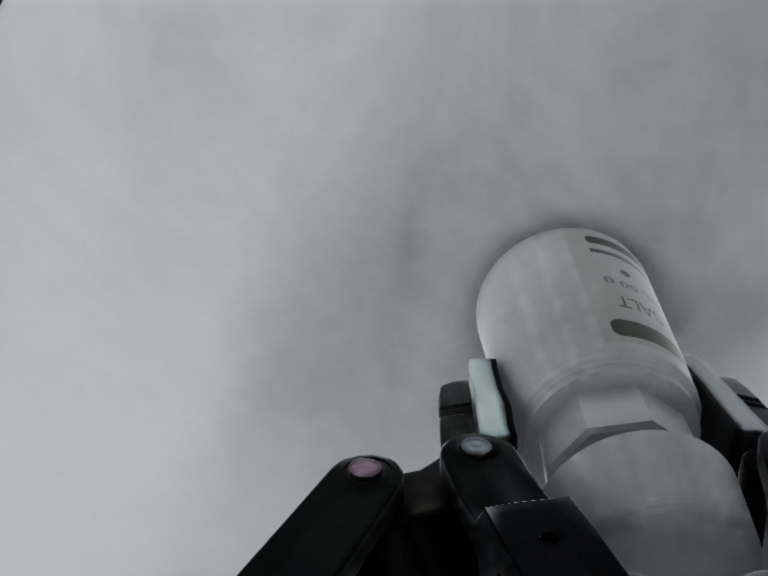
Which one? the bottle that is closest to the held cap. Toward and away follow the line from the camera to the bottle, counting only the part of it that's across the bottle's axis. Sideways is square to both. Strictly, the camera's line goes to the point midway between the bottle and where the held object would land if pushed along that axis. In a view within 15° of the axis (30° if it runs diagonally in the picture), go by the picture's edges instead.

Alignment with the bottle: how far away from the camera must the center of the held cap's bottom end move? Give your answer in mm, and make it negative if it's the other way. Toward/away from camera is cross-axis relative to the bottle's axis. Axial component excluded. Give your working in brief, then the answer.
Leading end at (636, 514), bottle at (624, 483)
Gap along the axis ≈ 10.0 mm
Pushed straight on, it lands at (622, 473)
Its miss has a component of 10.6 px nearer to the camera
Scale that way ≈ 4.38 px/mm
Offset = 10.6 / 4.38 = 2.4 mm
Answer: 2.4
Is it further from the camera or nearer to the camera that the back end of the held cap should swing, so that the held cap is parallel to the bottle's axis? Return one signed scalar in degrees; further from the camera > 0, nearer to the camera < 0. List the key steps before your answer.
Leading end at (636, 514)
10 mm back along its center line: (654, 561)
If it were straight, that would be at (652, 562)
The difference has a component of 0.4 px nearer to the camera
At about 4.78 px/mm, that's 0.4 / 4.78 = 0.1 mm
Its back end leans asin(0.1 / 10) = 1° that way, so its leading end points further from the camera
Answer: 1
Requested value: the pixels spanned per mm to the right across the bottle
5.8
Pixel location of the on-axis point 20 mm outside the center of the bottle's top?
(654, 573)
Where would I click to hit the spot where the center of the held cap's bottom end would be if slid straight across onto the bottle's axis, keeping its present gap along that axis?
(638, 525)
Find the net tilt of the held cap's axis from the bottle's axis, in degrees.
2°
